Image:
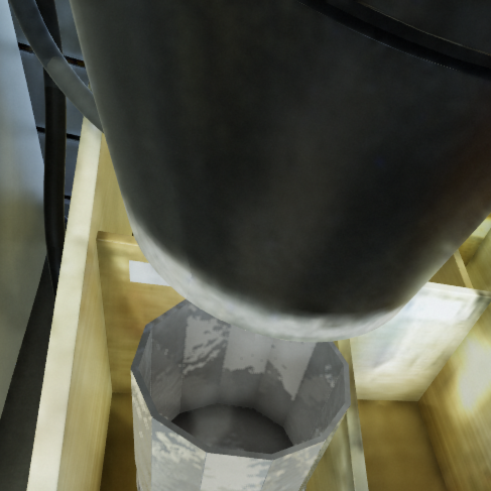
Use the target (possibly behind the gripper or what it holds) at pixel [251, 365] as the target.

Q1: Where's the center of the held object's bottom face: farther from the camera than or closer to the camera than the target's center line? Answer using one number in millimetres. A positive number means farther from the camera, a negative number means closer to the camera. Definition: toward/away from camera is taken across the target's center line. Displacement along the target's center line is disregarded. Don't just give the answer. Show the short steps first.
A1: Bottom at (287, 227), target at (251, 365)
Gap along the axis ≈ 36.3 mm
Pushed straight on, it lands at (254, 359)
Its miss has a component of 7.0 px farther from the camera
Scale that way ≈ 3.21 px/mm
Offset = 7.0 / 3.21 = 2.2 mm
Final answer: 2.2

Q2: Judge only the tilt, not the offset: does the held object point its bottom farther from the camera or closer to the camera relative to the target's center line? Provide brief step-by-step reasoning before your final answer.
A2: If it were straight, the held object would be seen about 58° from end-on
It's seen about 50° from end-on
Its top leans 58 - 50 = 8° closer to the camera, so its bottom points farther from the camera
Final answer: Farther
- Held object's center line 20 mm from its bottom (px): (317, 120)
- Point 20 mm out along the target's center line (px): (267, 302)
